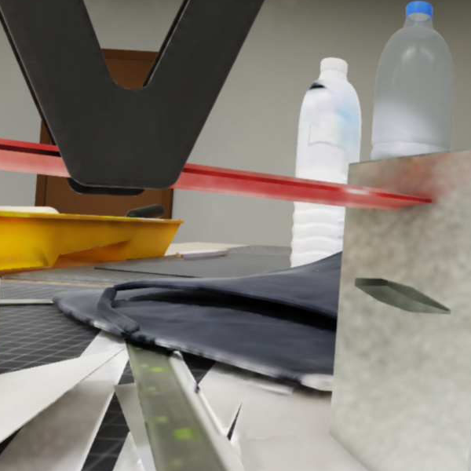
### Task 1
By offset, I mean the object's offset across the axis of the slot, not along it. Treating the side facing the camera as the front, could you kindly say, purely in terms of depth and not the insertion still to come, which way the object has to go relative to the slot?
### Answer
Toward the front
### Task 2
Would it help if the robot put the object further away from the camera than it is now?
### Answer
No
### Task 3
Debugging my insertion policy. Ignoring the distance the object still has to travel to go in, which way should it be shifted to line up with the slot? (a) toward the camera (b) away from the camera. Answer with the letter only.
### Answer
a
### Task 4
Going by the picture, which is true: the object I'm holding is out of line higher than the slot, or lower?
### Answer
higher
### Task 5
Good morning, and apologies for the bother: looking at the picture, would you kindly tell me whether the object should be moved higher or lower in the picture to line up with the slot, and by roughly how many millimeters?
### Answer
Lower, by 23.1 mm
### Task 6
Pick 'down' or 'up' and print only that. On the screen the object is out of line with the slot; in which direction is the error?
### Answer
up
